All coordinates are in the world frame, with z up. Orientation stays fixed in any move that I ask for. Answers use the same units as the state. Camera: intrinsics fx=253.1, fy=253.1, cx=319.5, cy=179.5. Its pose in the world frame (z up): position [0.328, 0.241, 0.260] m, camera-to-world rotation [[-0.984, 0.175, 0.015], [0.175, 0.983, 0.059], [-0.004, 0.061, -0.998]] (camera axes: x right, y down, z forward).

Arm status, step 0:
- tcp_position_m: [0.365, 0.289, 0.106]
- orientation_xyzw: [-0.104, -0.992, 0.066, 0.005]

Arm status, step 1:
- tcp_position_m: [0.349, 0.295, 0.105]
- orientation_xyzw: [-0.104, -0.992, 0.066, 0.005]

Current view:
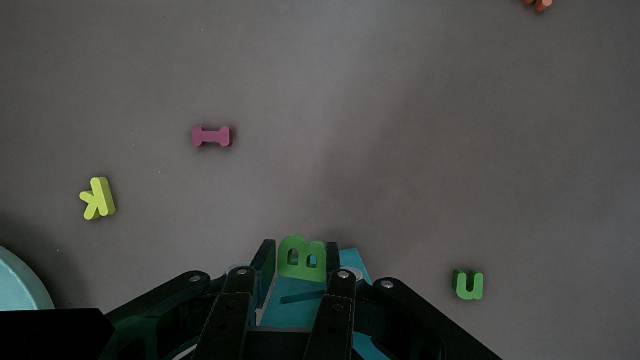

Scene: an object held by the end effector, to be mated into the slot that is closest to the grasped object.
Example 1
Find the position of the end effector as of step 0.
[0.365, 0.289, 0.106]
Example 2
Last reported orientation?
[-0.104, -0.992, 0.066, 0.005]
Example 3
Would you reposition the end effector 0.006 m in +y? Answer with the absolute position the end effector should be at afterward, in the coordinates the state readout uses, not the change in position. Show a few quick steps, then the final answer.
Now at [0.349, 0.295, 0.105]
Move by [0.000, 0.006, 0.000]
x: 0.349 + 0.000 = 0.349
y: 0.295 + 0.006 = 0.301
z: 0.105 + 0.000 = 0.105
=> [0.349, 0.301, 0.105]
